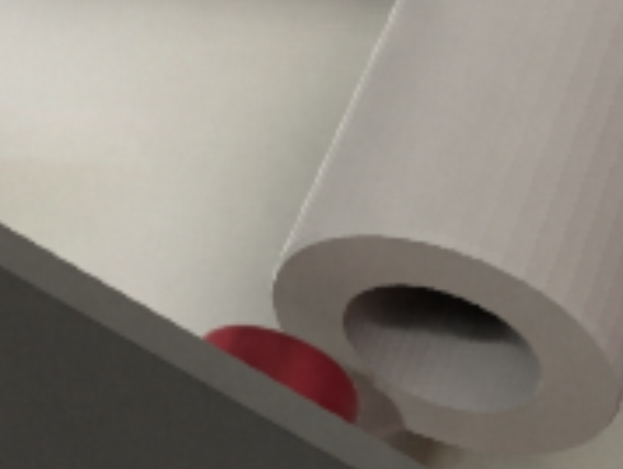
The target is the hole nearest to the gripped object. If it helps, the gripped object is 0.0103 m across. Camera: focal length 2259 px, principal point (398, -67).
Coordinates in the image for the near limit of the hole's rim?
(465, 299)
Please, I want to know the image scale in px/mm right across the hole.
18.1
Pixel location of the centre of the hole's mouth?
(441, 350)
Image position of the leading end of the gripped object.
(287, 356)
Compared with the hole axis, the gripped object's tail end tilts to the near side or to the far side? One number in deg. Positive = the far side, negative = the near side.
1
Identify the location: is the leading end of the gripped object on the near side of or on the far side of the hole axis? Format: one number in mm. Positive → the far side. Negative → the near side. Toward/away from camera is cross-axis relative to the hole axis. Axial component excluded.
3.6
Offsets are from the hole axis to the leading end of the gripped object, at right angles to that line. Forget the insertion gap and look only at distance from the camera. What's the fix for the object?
Move it toward the camera.
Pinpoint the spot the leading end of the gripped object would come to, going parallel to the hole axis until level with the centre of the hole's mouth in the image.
(301, 325)
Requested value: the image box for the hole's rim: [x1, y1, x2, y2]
[343, 284, 542, 411]
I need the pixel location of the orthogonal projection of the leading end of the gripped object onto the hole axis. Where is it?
(429, 382)
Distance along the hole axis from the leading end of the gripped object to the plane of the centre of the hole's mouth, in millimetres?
2.1 mm
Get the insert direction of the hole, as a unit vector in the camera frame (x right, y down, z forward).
[0.33, -0.70, 0.63]
